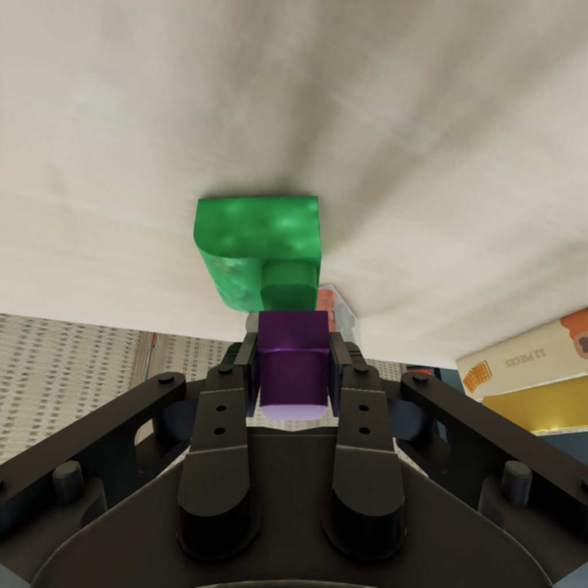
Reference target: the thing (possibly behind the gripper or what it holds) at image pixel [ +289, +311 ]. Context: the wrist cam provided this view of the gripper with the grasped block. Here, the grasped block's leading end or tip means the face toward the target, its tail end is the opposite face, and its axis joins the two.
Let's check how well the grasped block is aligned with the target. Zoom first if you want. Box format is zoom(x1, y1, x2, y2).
zoom(200, 230, 420, 450)
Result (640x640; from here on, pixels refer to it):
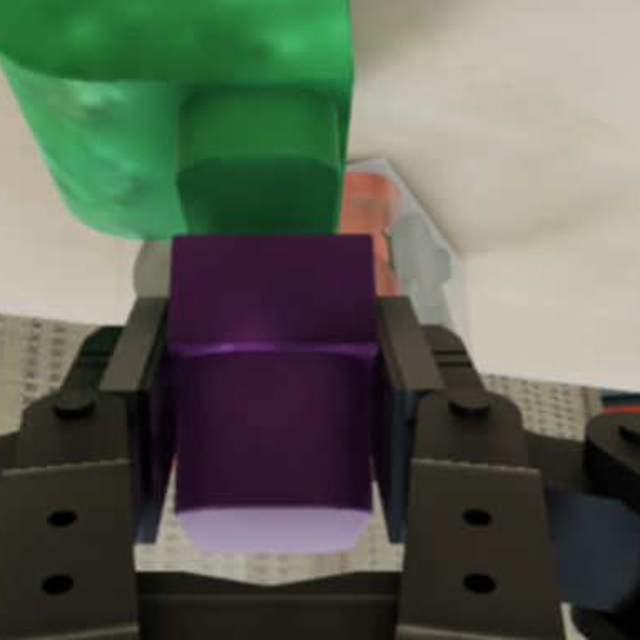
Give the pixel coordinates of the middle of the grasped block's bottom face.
(272, 303)
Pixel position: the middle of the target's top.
(261, 235)
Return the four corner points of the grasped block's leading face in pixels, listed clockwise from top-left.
(171, 233), (373, 232), (345, 354), (199, 354)
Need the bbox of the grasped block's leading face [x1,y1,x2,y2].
[171, 232, 373, 354]
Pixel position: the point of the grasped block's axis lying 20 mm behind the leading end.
(273, 415)
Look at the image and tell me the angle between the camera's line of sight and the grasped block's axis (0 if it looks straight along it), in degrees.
71
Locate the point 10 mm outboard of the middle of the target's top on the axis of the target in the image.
(261, 287)
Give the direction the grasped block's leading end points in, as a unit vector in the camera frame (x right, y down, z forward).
[-0.01, -0.89, 0.45]
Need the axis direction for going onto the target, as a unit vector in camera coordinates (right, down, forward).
[-0.02, -0.88, 0.47]
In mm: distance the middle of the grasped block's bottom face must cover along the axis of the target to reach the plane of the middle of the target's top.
12.1 mm
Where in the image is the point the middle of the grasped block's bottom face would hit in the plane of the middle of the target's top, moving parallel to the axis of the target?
(271, 242)
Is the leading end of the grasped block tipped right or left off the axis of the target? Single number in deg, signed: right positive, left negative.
1
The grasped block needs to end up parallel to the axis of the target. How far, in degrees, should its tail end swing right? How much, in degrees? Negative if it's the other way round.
1
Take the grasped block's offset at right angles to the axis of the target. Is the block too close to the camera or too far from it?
Too far
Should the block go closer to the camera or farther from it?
Closer
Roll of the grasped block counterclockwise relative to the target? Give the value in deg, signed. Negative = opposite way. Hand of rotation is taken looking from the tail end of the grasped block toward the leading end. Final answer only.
-1
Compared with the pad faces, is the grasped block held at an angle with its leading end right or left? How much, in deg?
0°
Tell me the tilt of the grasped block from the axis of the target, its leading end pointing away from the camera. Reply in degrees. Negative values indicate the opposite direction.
-1
